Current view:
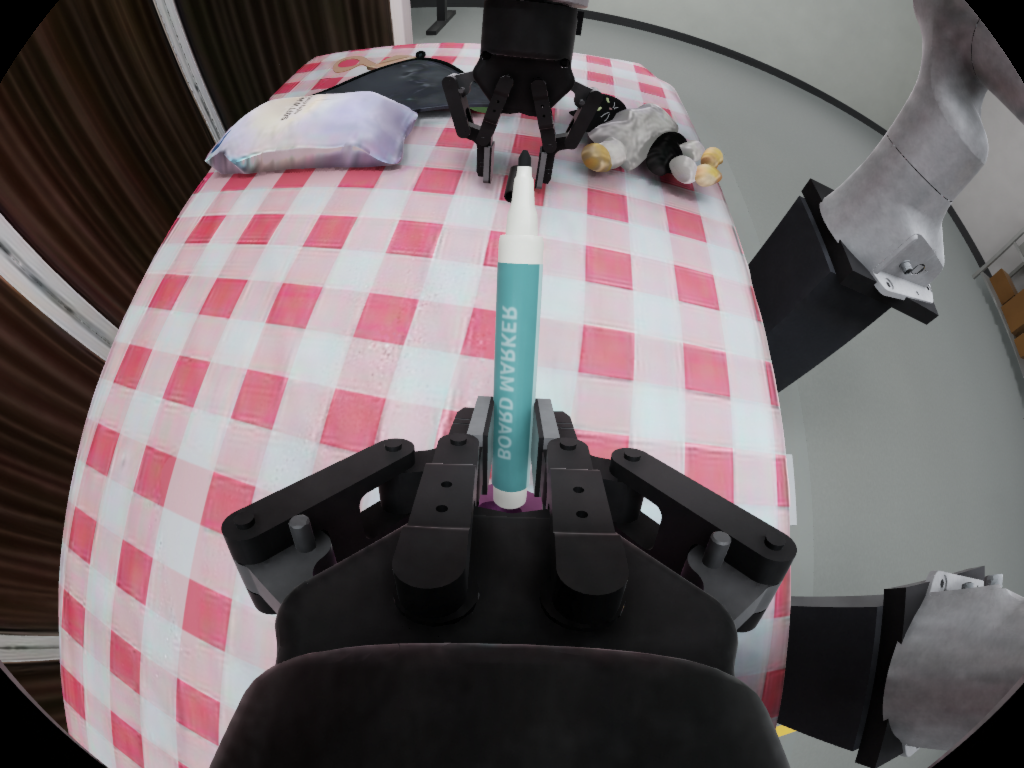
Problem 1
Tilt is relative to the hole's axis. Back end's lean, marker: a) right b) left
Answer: b
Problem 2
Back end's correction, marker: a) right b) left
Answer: a
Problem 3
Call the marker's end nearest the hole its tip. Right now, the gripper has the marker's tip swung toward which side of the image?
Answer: Right
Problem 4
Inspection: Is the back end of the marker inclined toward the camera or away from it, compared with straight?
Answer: The back end is inclined 14.1° toward the camera.
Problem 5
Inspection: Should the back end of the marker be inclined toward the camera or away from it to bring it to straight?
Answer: The back end should be inclined 14.1° away from the camera.
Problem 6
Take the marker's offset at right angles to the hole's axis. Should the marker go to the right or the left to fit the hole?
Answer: It should go to the left.
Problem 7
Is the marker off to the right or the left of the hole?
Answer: It's off to the right.
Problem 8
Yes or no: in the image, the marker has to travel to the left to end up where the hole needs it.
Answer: Yes
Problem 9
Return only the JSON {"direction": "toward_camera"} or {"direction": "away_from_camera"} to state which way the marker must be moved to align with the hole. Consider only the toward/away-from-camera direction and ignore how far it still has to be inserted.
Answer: {"direction": "toward_camera"}
